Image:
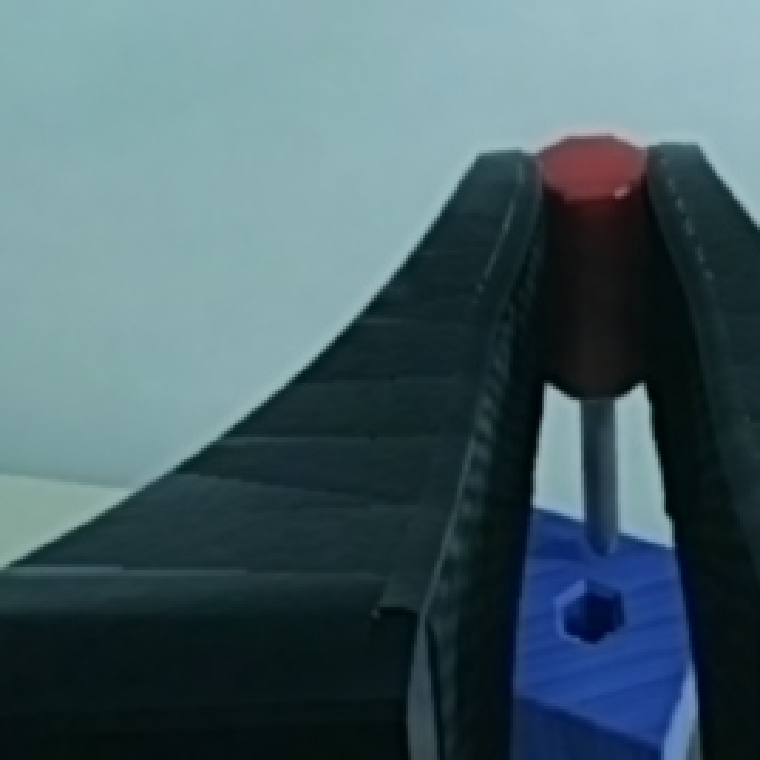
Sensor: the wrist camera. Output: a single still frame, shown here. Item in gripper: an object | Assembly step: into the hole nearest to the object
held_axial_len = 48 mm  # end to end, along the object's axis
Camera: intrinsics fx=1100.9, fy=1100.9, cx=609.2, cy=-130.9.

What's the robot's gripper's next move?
Move the object 2 mm left and 7 mm toward the camera. Then slide it straight in.
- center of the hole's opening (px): (590, 611)
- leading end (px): (602, 549)
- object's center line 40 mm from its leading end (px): (592, 230)
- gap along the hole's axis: 1 mm
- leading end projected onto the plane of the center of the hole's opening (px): (602, 558)
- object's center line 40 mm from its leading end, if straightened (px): (596, 233)
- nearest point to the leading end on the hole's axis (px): (589, 602)
